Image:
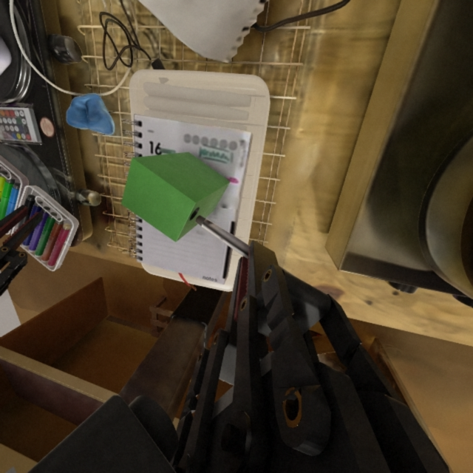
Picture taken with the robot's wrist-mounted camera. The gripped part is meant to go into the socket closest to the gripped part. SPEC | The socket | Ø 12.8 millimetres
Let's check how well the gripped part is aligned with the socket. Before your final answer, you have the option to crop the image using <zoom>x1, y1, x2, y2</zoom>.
<zoom>160, 170, 260, 270</zoom>
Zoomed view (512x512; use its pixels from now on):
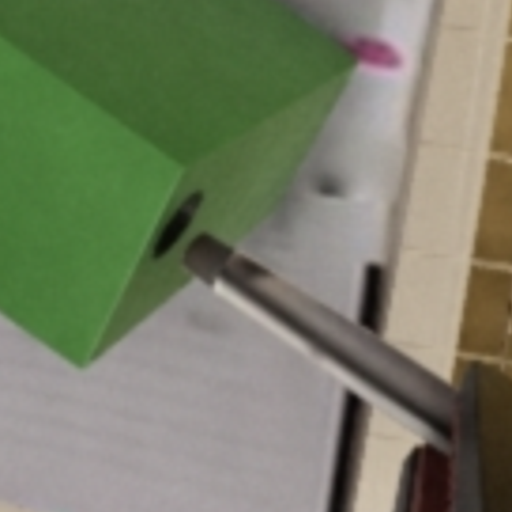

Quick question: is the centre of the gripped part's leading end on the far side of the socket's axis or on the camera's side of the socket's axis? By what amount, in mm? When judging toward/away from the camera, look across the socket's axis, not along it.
Unclear from this view: probably between 10 mm to the camera's side and 3 mm to the far side. I'd look again from closer, or from another side.

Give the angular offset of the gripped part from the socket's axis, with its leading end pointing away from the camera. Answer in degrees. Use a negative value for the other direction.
+1

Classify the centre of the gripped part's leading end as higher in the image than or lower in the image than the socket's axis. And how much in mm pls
lower, 2 mm
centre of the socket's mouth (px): [177, 225]
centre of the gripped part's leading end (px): [191, 247]
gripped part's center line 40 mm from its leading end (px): [385, 377]
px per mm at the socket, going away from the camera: 1.3
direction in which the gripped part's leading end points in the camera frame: [-0.83, -0.55, 0.00]
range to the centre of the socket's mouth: 17.5 cm
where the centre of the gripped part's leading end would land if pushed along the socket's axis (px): [165, 228]
